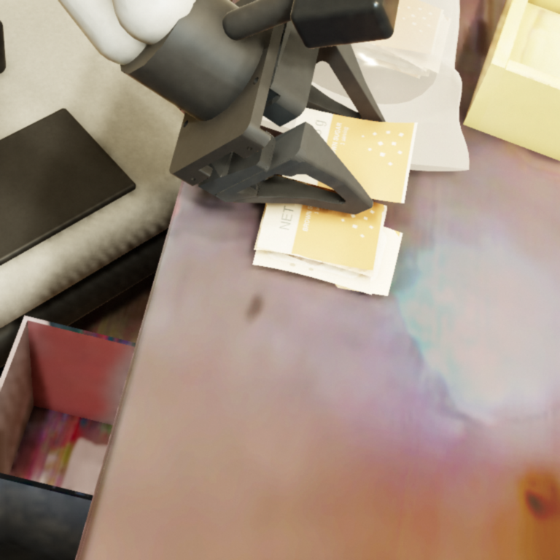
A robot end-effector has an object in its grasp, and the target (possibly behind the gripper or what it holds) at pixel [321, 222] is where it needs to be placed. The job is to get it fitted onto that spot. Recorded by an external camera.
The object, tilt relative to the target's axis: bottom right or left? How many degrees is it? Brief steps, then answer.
Bottom at (349, 160)
10 mm back along its center line: (351, 149)
If it were straight, that would be at (353, 148)
The difference has a component of 1.0 px left
At about 1.89 px/mm, that's 1.0 / 1.89 = 0.5 mm
Its back end leans asin(0.5 / 10) = 3° that way, so its bottom points right
=> 3° right
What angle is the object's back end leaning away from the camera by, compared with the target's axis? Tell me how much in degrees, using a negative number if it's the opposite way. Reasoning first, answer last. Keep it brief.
If it were straight, the object would be seen about 41° from end-on
It's seen about 36° from end-on
Its back end leans 41 - 36 = 5° closer to the camera, so its bottom points farther from the camera
=> -5
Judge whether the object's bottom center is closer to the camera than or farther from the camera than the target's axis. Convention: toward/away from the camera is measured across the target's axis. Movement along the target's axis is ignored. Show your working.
Bottom at (349, 160), target at (321, 222)
Gap along the axis ≈ 21.9 mm
Pushed straight on, it lands at (340, 185)
Its miss has a component of 40.9 px farther from the camera
Scale that way ≈ 1.44 px/mm
Offset = 40.9 / 1.44 = 28.4 mm
=> farther
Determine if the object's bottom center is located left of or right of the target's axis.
right
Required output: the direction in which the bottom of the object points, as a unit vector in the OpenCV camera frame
[-0.08, 0.48, 0.87]
